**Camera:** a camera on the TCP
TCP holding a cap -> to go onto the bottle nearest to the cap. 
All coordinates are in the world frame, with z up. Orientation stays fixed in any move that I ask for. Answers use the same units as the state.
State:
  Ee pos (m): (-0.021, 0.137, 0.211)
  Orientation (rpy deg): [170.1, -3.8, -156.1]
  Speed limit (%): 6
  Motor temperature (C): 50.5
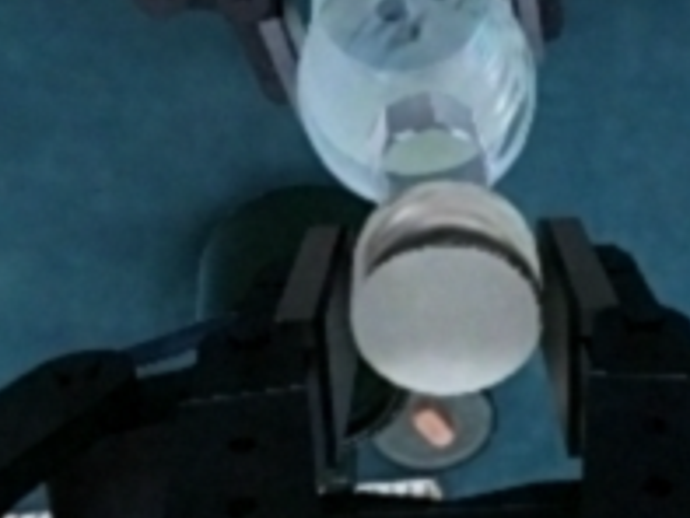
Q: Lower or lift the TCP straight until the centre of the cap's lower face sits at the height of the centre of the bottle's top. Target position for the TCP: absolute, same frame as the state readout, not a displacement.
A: (-0.021, 0.137, 0.179)
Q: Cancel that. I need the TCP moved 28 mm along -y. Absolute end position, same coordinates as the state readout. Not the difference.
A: (-0.021, 0.109, 0.211)
